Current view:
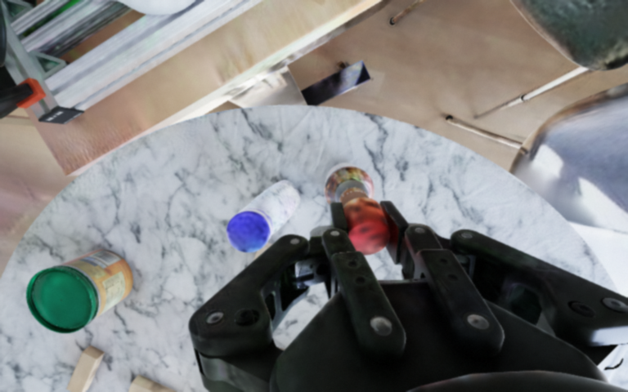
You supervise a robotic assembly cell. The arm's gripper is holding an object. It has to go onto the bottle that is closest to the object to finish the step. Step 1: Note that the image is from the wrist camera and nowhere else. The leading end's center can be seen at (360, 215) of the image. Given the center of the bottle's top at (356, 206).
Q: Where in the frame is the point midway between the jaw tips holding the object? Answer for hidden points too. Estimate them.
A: (358, 215)
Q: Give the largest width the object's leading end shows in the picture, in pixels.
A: 43 px
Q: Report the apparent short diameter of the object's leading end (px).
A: 34 px
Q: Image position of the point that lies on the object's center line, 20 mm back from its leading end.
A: (367, 237)
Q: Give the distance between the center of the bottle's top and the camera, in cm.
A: 19.3 cm
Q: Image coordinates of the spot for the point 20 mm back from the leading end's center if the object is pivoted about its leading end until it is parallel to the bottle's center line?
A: (364, 223)
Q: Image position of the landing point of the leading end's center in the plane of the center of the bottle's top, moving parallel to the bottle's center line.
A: (356, 206)
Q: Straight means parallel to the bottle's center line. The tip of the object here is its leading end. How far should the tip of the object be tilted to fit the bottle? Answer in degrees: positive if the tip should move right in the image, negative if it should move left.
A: +6°
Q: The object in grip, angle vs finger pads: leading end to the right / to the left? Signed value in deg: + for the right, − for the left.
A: -1
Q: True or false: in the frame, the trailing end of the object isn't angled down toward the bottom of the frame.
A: False
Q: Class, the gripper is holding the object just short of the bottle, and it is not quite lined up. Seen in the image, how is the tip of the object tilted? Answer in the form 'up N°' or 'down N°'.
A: up 24°
